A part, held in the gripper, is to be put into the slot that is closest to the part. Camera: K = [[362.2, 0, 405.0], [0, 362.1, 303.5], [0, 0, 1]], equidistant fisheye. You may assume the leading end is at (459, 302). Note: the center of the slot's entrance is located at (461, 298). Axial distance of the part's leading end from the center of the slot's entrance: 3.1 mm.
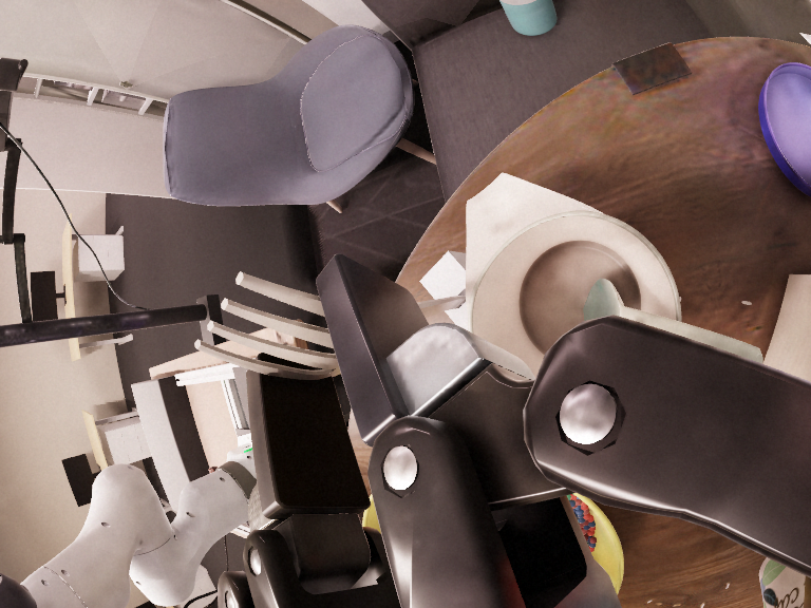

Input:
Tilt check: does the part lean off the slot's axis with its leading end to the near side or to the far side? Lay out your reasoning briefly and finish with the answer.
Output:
If it were straight, the part would be seen about 21° from end-on
It's seen about 13° from end-on
Its tail end leans 21 - 13 = 8° to the near side, so its leading end points to the far side
Final answer: Far side

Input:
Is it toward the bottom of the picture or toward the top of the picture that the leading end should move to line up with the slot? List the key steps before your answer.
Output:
Leading end at (459, 302), slot at (461, 298)
Gap along the axis ≈ 3.1 mm
Pushed straight in, it lands at (461, 301)
Its miss has a component of 3.2 px toward the bottom of the picture
Scale that way ≈ 1.77 px/mm
Offset = 3.2 / 1.77 = 1.8 mm
Final answer: Up

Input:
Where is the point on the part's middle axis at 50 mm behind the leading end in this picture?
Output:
(433, 309)

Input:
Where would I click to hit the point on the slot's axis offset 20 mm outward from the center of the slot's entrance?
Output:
(448, 301)

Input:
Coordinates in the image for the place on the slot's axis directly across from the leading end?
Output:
(459, 299)

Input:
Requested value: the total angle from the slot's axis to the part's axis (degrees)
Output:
8 degrees
